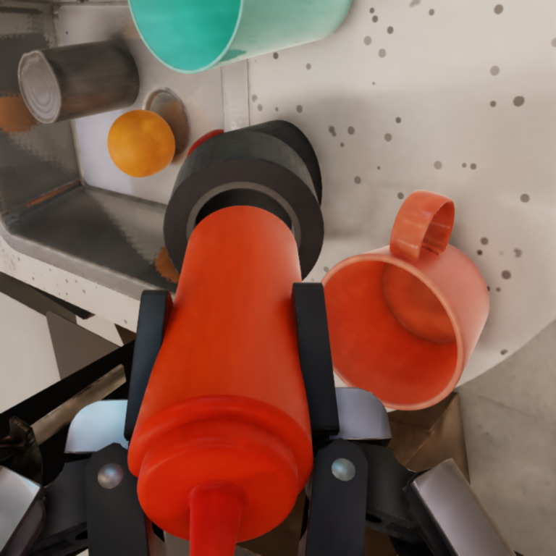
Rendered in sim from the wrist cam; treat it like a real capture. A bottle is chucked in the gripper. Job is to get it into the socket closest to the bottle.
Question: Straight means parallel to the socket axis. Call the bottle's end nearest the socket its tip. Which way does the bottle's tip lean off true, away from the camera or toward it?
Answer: Toward
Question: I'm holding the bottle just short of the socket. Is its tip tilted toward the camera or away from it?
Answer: Toward the camera.
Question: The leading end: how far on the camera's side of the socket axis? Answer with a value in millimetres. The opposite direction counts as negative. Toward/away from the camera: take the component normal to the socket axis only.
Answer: 5.9
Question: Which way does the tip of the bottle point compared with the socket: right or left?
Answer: Left
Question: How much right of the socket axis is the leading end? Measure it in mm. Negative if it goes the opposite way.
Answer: -0.4
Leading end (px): (242, 252)
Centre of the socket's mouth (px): (244, 235)
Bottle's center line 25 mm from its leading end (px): (244, 297)
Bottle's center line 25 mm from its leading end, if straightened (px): (241, 292)
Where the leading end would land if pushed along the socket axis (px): (243, 220)
